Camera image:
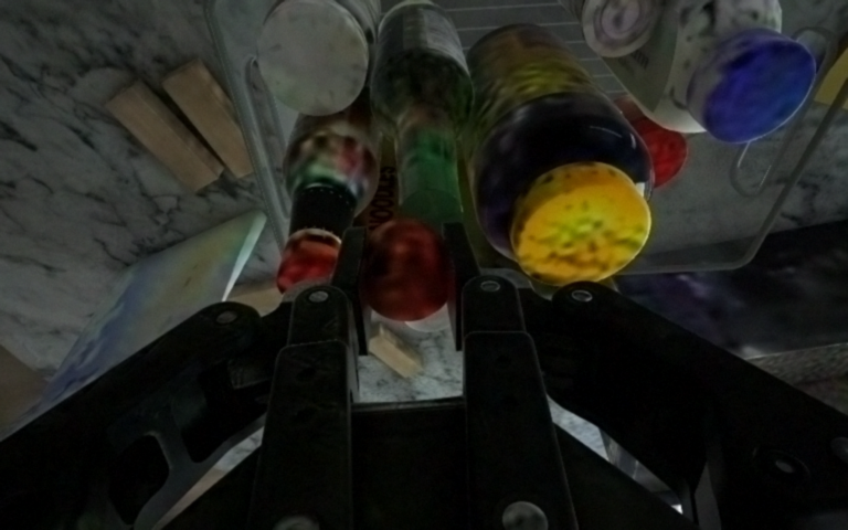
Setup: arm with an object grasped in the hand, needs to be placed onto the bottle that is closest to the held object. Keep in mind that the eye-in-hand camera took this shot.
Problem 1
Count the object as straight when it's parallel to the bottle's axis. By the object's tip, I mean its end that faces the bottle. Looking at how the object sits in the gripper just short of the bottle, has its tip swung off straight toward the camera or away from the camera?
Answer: Its tip has swung 5° away from the camera.
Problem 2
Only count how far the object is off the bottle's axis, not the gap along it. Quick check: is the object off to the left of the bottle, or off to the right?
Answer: It's off to the left.
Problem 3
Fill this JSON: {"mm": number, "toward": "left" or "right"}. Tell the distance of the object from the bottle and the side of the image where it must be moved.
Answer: {"mm": 8.8, "toward": "right"}
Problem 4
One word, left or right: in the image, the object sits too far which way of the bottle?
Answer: left
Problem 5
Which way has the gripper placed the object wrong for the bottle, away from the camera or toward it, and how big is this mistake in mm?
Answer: Away from the camera, 1.3 mm.
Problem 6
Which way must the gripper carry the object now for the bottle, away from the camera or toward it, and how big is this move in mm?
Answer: Toward the camera, 1.3 mm.
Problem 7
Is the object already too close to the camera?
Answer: No
